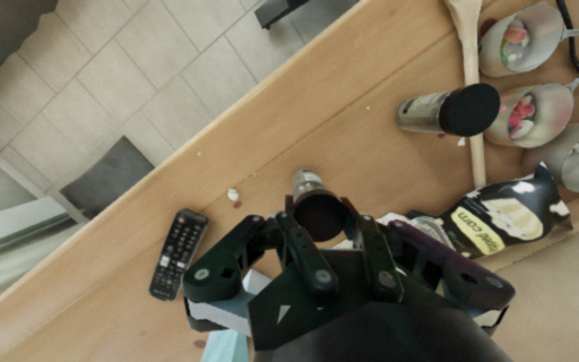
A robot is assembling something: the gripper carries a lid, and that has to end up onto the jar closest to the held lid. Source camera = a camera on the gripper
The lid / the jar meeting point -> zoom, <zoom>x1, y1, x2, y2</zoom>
<zoom>250, 150, 370, 270</zoom>
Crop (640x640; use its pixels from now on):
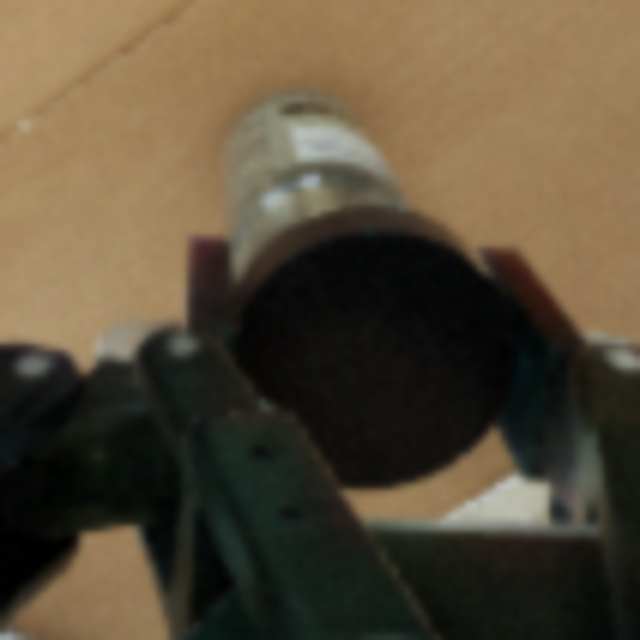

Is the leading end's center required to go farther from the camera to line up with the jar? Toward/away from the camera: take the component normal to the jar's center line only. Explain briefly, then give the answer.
Leading end at (361, 334), jar at (335, 297)
Gap along the axis ≈ 26.8 mm
Pushed straight on, it lands at (339, 265)
Its miss has a component of 29.4 px closer to the camera
Scale that way ≈ 4.99 px/mm
Offset = 29.4 / 4.99 = 5.9 mm
So: yes

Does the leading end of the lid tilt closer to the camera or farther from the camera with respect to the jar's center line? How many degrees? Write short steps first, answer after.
If it were straight, the lid would be seen about 29° from end-on
It's seen about 29° from end-on
Its rear end leans 29 - 29 = 0°
So: 0°

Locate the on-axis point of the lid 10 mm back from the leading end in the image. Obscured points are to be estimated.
(372, 365)

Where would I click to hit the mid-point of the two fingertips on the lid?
(344, 288)

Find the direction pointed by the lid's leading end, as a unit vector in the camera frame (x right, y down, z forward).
[-0.01, -0.31, 0.95]

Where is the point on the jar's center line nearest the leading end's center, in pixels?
(356, 370)
